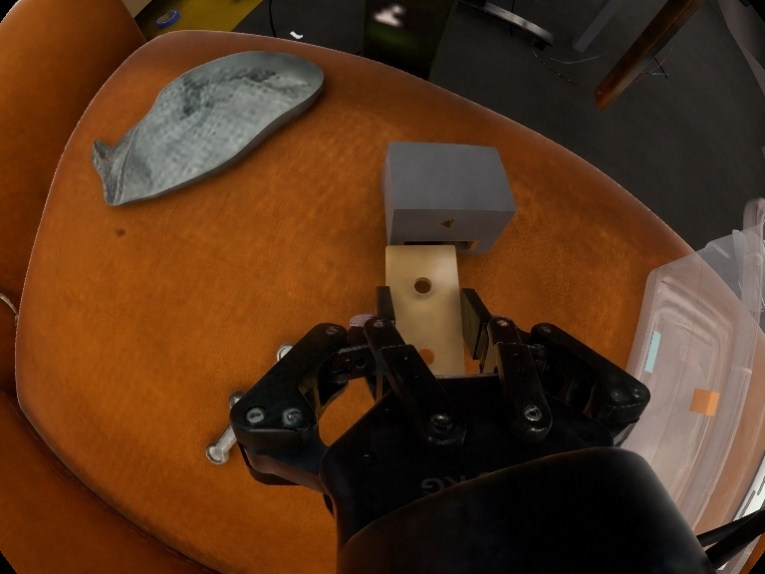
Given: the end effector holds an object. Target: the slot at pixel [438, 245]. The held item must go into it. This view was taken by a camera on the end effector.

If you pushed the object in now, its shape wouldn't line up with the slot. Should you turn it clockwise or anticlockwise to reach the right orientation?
Turn it clockwise.
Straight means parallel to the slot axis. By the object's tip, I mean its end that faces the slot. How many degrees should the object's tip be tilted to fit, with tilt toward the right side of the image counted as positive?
-3°
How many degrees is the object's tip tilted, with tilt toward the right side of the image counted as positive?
3°
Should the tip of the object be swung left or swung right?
It should be swung left.
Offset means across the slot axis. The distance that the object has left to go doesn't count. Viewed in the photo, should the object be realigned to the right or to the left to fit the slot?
Right
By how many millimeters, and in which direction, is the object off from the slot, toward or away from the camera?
2.3 mm toward the camera
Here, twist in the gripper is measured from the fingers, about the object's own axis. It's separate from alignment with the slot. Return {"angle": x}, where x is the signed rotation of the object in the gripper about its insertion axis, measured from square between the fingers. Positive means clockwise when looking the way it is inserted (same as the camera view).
{"angle": -6}
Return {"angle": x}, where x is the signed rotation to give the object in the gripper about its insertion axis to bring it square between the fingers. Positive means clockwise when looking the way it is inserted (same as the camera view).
{"angle": 6}
